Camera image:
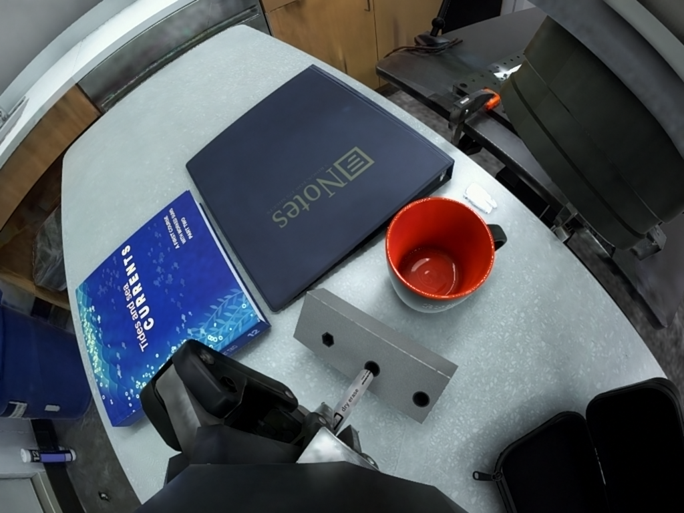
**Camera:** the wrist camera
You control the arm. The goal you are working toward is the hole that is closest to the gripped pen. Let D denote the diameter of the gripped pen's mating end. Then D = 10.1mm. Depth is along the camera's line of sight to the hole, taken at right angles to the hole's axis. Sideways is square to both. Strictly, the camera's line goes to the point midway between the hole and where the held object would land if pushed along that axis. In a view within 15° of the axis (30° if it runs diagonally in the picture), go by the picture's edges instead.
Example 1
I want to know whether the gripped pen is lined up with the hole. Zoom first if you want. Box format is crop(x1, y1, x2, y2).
crop(300, 330, 400, 430)
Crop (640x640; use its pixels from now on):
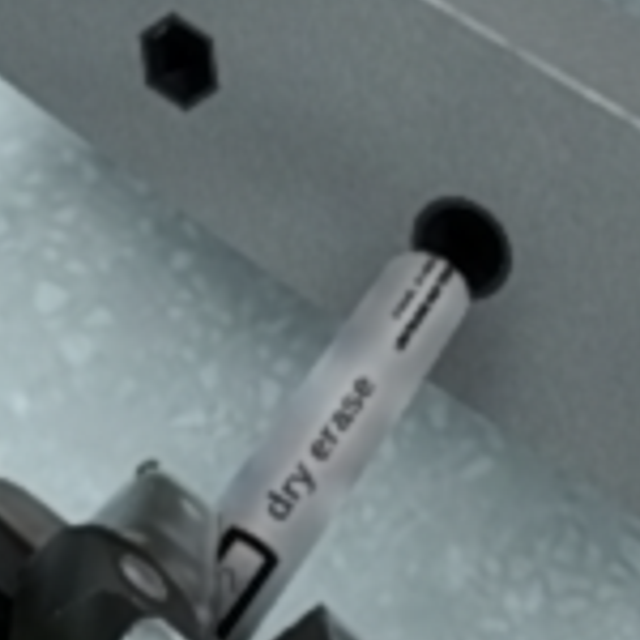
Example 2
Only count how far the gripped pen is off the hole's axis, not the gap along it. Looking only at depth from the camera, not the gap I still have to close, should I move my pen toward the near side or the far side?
Toward the far side.
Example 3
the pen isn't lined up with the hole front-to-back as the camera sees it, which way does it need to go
back, away from the camera
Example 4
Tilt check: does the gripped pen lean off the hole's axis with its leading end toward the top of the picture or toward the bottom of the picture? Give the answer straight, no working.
up
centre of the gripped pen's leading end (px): (428, 286)
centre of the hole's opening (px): (460, 249)
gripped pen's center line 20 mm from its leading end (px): (355, 393)
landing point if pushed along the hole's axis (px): (489, 239)
